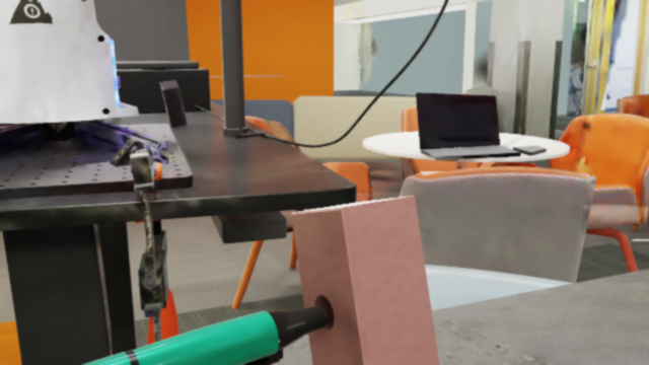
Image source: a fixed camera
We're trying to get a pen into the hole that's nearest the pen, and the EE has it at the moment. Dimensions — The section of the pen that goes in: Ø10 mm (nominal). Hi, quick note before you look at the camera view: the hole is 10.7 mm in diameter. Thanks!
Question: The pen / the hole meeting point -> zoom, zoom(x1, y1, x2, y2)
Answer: zoom(220, 175, 410, 365)
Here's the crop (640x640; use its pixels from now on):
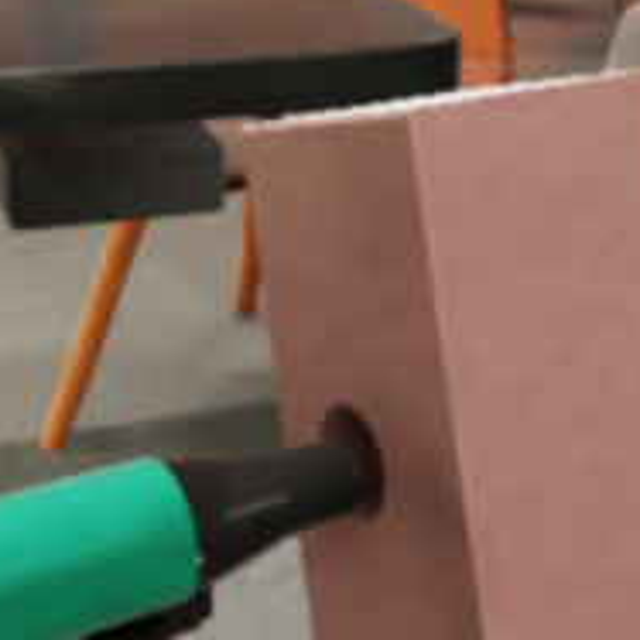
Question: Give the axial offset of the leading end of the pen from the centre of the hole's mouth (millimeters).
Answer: 5 mm
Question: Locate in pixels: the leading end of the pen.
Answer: (347, 474)
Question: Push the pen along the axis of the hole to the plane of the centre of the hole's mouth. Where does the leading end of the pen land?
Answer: (399, 459)
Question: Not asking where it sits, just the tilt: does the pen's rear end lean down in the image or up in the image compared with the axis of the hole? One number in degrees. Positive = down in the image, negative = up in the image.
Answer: 1
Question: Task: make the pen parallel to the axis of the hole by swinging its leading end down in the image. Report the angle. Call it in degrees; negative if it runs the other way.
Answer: 1
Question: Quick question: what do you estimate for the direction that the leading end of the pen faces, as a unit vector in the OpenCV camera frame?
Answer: [0.83, -0.13, 0.54]
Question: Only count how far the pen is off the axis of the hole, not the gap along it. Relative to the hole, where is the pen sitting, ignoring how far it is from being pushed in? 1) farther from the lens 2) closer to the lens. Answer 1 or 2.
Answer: 2
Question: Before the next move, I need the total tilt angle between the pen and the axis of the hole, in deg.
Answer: 1°
